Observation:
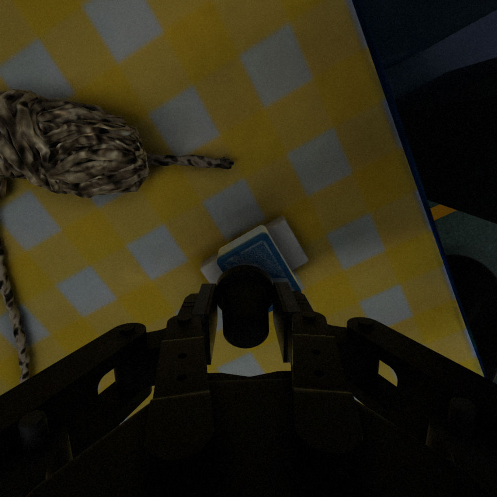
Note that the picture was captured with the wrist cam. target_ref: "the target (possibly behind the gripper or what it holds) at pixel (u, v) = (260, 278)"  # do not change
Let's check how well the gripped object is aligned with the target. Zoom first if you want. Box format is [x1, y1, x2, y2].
[130, 170, 320, 360]
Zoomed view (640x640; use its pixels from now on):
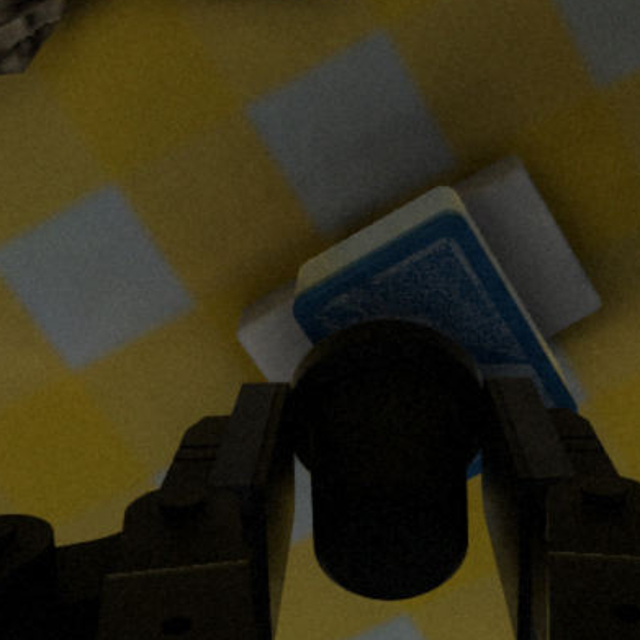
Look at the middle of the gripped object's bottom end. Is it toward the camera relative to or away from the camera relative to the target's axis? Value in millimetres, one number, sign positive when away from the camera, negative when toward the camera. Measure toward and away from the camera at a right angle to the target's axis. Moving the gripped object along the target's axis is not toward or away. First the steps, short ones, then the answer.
Leading end at [387, 398], target at [439, 365]
Gap along the axis ≈ 4.5 mm
Pushed straight on, it lands at [386, 385]
Its miss has a component of 14.4 px away from the camera
Scale that way ≈ 5.59 px/mm
Offset = 14.4 / 5.59 = 2.6 mm
Answer: 2.6
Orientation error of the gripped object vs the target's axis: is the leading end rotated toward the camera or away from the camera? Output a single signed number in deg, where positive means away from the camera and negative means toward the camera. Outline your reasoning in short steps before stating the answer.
Leading end at [387, 398]
30 mm back along its center line: [391, 536]
If it were straight, that would be at [392, 504]
The difference has a component of 33.4 px away from the camera
At about 6.48 px/mm, that's 33.4 / 6.48 = 5.2 mm
Its rear end leans asin(5.2 / 30) = 10° that way, so its leading end points toward the camera
Answer: -10
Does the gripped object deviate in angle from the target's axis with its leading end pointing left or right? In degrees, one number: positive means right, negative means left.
1
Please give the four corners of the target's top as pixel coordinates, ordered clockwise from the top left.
[283, 306], [458, 207], [586, 420], [421, 507]
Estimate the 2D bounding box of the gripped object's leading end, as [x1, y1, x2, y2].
[288, 316, 485, 473]
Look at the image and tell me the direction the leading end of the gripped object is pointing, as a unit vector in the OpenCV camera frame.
[-0.03, -0.50, 0.86]
